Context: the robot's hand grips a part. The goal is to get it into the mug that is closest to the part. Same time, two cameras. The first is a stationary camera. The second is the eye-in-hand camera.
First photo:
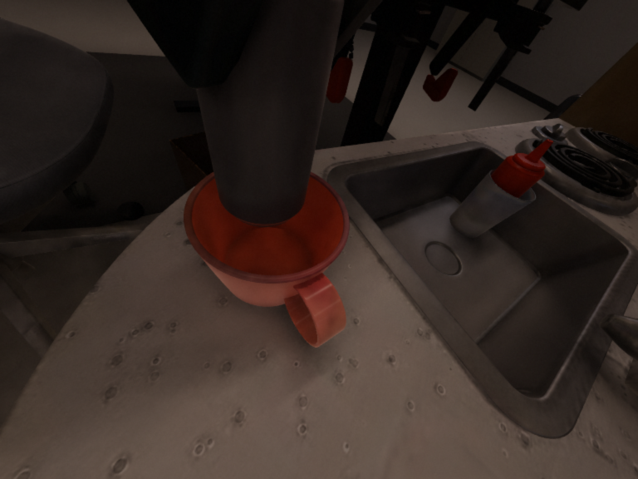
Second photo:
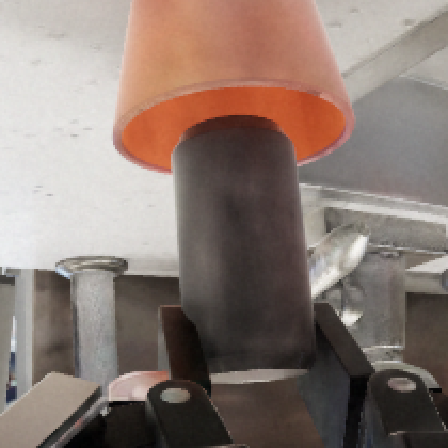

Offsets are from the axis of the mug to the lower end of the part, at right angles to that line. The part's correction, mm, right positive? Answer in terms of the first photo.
4 mm
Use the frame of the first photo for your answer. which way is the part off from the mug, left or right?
left
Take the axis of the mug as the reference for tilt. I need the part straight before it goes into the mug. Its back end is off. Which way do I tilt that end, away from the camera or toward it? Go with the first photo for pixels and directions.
Toward the camera.
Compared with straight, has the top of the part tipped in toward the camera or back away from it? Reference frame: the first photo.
It has tipped 2 degrees back away from the camera.
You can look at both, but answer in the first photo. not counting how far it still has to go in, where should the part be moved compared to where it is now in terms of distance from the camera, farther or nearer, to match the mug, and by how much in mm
nearer, 1 mm
